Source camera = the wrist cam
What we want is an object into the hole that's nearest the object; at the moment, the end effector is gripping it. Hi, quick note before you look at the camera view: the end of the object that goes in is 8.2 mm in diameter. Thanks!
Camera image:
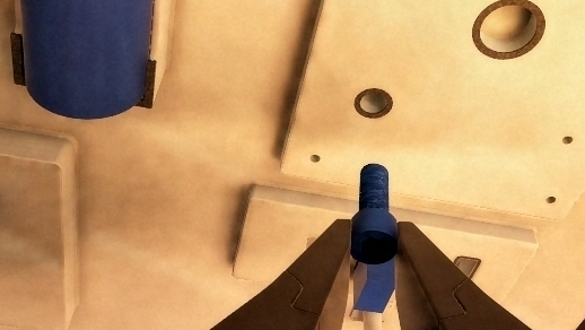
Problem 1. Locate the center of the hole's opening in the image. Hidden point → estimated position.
(373, 103)

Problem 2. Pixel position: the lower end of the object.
(374, 173)

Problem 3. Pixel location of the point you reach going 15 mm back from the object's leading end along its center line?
(373, 210)

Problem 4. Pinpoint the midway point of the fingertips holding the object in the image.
(378, 230)

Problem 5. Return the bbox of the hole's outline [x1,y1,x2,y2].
[360, 93, 387, 114]

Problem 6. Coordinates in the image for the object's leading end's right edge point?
(389, 172)

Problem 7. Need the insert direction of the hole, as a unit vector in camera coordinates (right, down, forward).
[-0.03, -0.64, 0.77]

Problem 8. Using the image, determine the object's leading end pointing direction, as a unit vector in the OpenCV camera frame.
[0.02, -0.59, 0.81]

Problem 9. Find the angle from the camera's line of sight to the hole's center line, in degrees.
39.3

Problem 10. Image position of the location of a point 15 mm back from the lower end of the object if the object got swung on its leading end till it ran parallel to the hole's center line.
(376, 213)

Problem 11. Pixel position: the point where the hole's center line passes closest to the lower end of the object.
(377, 179)

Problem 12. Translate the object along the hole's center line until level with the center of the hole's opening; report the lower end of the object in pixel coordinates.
(370, 97)

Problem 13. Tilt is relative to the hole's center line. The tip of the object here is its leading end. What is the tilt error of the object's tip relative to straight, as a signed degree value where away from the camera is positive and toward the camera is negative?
+3.7°

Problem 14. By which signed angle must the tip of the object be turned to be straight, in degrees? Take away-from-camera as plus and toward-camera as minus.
-3.7°

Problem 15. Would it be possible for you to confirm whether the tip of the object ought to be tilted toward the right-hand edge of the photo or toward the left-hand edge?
It ought to be tilted toward the left-hand edge.

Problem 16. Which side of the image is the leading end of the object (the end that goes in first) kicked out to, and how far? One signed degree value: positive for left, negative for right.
-2.6°

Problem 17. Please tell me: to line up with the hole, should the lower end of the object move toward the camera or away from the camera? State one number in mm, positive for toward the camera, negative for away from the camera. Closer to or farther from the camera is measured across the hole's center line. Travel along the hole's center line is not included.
-2.8

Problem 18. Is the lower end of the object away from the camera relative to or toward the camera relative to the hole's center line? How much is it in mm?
2.8 mm toward
